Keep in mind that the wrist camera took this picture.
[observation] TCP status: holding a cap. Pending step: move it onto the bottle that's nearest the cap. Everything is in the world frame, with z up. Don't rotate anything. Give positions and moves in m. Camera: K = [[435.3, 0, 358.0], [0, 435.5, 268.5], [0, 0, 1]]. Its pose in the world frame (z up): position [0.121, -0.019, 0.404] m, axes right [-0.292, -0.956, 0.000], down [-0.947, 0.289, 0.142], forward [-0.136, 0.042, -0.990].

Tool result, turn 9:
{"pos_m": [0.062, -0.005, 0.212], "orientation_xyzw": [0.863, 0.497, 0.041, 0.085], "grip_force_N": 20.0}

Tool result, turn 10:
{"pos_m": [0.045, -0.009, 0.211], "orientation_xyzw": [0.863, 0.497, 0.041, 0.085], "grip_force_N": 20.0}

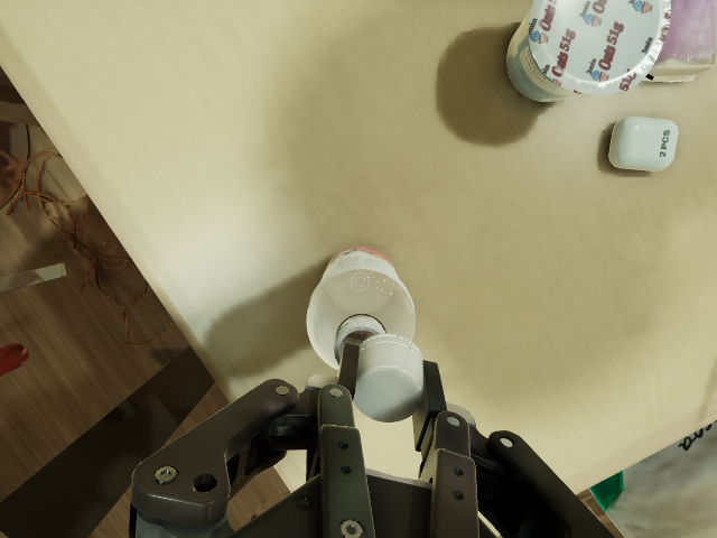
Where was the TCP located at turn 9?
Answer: [0.062, -0.005, 0.212]
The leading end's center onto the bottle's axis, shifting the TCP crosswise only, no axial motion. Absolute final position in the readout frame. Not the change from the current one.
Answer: [0.052, 0.002, 0.211]
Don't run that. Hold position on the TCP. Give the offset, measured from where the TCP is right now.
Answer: [0.000, 0.000, 0.000]
